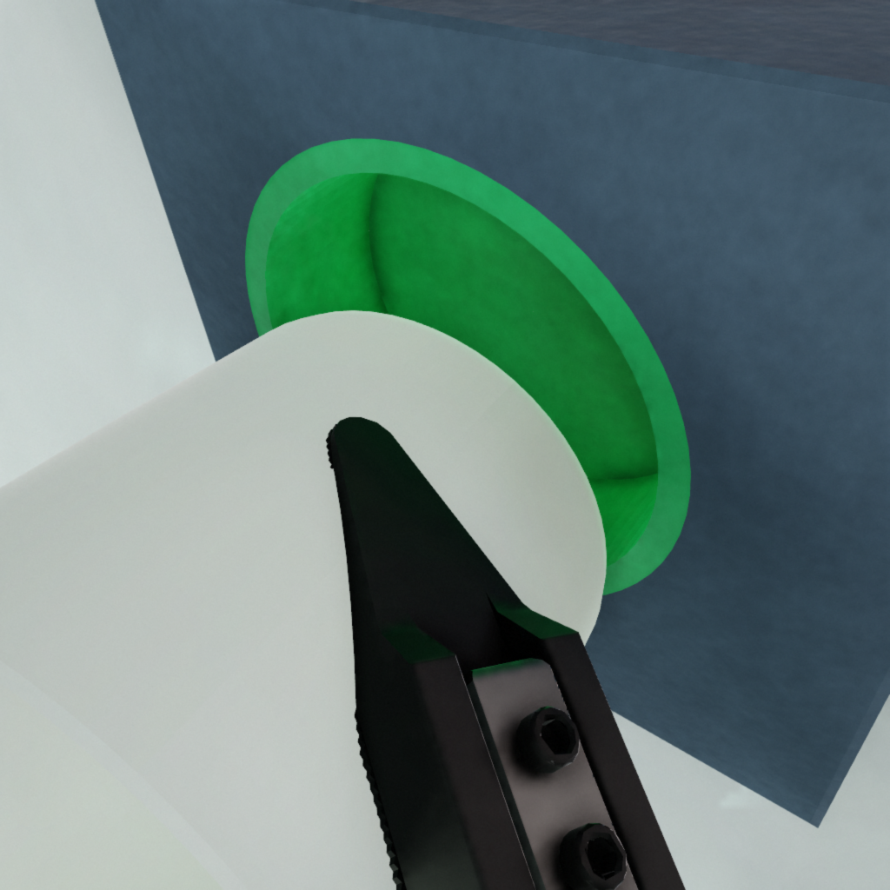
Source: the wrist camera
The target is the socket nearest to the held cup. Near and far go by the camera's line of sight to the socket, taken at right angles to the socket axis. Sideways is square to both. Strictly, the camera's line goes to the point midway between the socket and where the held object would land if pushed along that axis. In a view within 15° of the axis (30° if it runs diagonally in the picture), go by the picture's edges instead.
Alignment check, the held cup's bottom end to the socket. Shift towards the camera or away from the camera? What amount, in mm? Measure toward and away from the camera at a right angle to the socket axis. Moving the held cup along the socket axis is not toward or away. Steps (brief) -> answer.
Leading end at (407, 504), socket at (439, 400)
Gap along the axis ≈ 9.7 mm
Pushed straight in, it lands at (440, 471)
Its miss has a component of 49.8 px away from the camera
Scale that way ≈ 3.15 px/mm
Offset = 49.8 / 3.15 = 15.8 mm
Final answer: Towards, 15.8 mm
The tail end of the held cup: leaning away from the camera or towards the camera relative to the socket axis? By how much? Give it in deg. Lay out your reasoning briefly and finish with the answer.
If it were straight, the held cup would be seen about 61° from end-on
It's seen about 49° from end-on
Its tail end leans 61 - 49 = 12° towards the camera, so its leading end points away from the camera
Final answer: Towards, 12°
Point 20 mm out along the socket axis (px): (363, 472)
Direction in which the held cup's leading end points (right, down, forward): [0.48, -0.50, 0.72]
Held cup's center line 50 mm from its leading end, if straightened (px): (195, 722)
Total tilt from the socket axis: 13°
